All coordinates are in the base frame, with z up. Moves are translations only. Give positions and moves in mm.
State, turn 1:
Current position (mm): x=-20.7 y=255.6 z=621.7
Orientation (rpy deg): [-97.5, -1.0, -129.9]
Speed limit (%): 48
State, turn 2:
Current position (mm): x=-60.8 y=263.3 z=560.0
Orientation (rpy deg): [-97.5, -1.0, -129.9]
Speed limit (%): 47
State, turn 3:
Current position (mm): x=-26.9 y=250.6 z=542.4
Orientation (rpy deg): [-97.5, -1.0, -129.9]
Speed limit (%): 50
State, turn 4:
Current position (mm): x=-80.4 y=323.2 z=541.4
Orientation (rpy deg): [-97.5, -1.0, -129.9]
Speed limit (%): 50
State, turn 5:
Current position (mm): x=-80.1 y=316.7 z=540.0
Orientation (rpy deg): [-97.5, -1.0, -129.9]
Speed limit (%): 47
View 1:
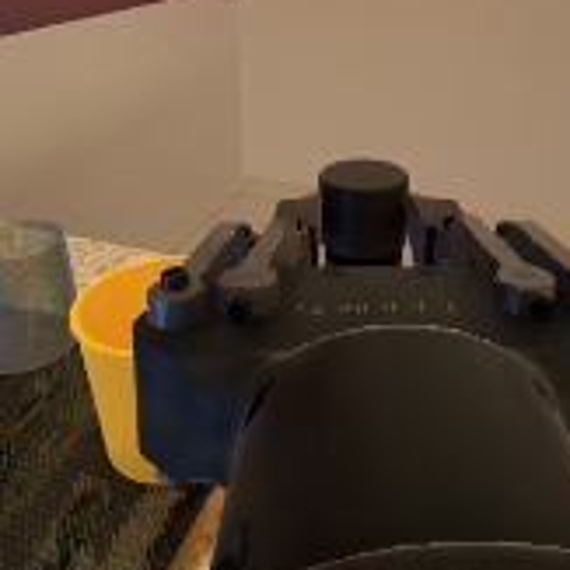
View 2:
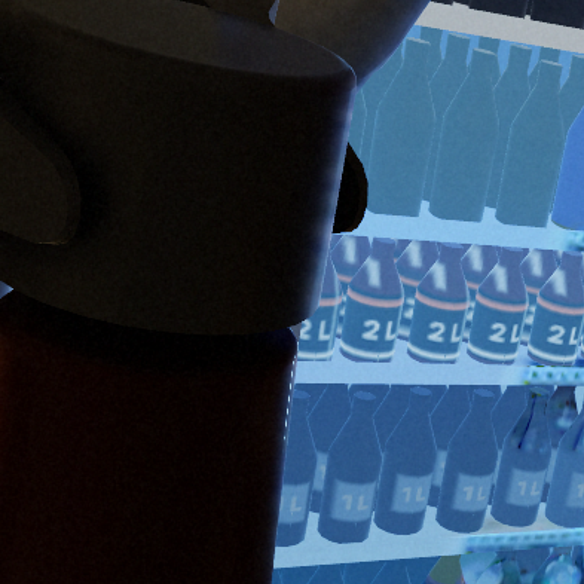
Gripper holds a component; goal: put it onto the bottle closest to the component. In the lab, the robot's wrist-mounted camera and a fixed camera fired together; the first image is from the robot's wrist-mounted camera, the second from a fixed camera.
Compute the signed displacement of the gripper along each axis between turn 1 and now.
x=-59.4 y=61.1 z=-81.7
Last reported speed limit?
47%
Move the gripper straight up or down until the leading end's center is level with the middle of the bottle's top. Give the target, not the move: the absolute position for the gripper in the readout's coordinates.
x=-80.1 y=316.7 z=535.2
